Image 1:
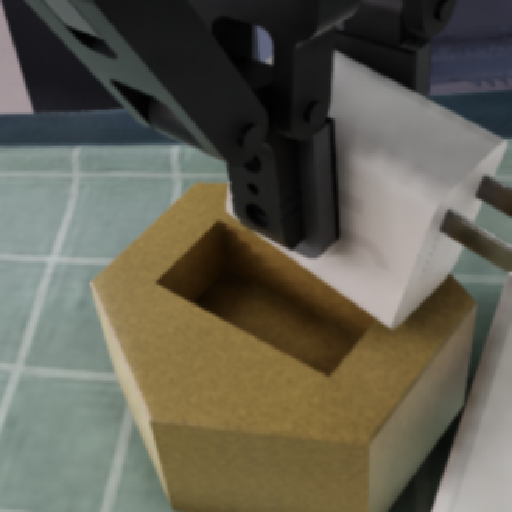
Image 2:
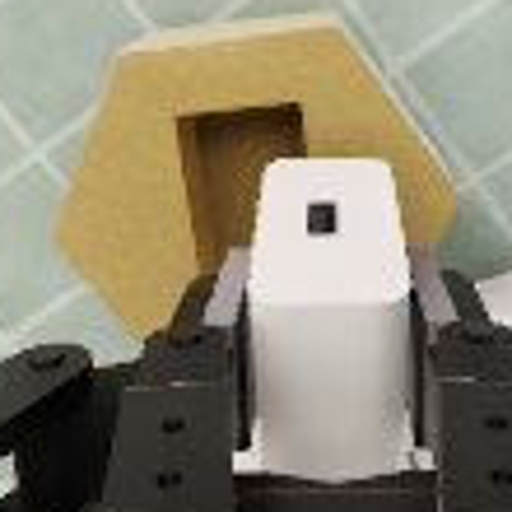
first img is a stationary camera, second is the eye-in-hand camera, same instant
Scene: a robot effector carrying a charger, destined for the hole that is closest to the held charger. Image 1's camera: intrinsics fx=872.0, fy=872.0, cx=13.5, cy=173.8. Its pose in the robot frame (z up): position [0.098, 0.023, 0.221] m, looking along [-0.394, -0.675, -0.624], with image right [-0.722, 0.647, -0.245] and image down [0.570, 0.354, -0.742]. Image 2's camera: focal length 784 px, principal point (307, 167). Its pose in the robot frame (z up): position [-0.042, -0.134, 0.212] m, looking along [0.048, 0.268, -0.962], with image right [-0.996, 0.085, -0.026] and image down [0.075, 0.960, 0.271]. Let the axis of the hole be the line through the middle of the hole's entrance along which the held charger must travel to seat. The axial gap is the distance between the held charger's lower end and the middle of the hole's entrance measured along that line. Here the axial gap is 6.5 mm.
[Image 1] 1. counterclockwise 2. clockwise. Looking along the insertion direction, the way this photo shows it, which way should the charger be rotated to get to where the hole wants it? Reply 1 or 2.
1
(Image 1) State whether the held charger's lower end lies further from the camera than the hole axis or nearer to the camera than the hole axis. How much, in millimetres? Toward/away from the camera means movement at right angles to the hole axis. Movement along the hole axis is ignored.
Further, 8.8 mm
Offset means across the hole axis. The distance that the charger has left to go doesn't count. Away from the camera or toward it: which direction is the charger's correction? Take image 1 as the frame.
Toward the camera.
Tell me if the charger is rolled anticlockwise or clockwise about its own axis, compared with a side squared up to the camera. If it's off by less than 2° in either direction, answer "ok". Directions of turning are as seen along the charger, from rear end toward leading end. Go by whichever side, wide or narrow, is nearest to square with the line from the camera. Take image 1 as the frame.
Clockwise
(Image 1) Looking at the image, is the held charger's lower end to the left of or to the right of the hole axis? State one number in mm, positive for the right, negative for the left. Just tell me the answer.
16.5
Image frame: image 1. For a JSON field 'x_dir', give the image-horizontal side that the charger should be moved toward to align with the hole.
left
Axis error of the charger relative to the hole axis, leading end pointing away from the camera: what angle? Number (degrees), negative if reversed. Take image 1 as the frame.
7
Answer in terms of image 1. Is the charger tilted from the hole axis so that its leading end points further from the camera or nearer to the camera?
Further
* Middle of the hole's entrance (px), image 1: (268, 290)
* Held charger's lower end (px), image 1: (333, 246)
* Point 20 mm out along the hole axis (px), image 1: (262, 236)
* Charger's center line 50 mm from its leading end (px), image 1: (368, 105)
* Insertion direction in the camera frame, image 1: [0.25, 0.74, 0.62]
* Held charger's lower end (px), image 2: (328, 257)
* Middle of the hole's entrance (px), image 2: (252, 219)
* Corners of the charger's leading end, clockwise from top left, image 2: (274, 159), (380, 157), (376, 344), (283, 345)
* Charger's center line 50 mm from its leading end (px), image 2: (331, 424)
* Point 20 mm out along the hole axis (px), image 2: (243, 252)
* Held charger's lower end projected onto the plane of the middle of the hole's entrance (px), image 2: (328, 246)
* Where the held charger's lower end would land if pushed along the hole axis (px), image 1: (333, 263)
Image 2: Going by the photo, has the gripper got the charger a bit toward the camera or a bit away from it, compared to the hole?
A bit away from the camera, 4.2 mm.
